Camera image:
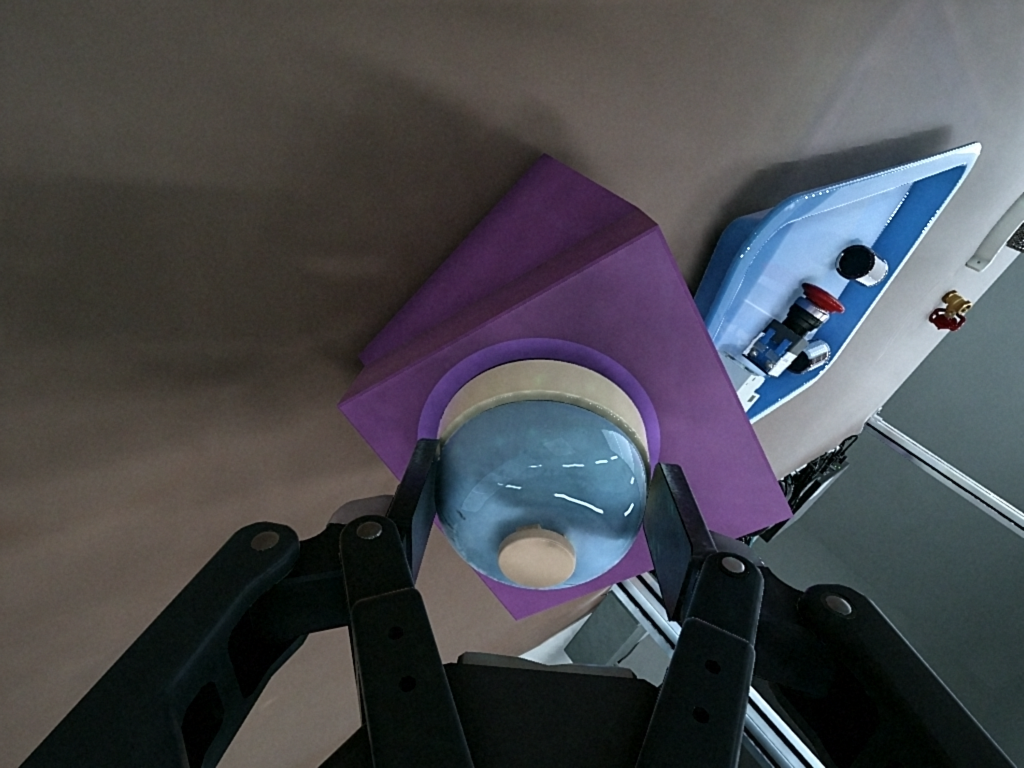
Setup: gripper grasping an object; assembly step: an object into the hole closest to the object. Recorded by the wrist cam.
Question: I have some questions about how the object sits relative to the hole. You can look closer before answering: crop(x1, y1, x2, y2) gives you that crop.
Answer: crop(300, 200, 720, 620)
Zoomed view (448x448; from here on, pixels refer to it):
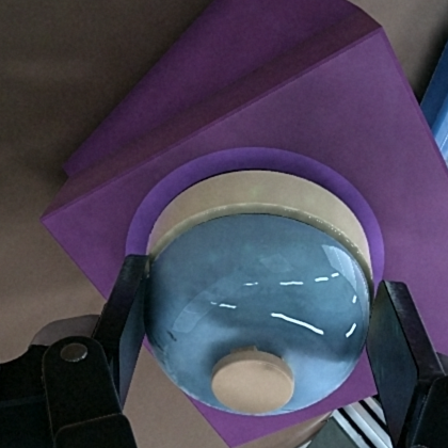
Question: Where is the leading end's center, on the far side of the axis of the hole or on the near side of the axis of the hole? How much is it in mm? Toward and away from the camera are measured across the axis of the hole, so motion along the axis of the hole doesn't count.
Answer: 4.4 mm to the near side
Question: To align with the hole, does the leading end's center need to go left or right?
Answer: Left
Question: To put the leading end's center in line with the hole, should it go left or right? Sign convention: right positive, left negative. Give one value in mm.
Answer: -1.1
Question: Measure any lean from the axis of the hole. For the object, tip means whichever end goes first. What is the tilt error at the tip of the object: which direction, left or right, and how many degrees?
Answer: Right, 2°
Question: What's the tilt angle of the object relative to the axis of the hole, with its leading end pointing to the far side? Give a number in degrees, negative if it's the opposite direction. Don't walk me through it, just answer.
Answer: -7
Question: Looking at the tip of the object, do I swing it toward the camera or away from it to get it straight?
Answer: Away
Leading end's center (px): x=256, y=264
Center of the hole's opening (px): x=253, y=267
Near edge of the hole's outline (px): x=252, y=168
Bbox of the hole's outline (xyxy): [146, 168, 362, 350]
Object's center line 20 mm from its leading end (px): x=255, y=311
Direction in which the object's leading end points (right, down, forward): [0.07, -0.55, 0.83]
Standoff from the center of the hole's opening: 4.9 mm
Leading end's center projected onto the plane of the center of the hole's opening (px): x=256, y=255
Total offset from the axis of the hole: 4.5 mm
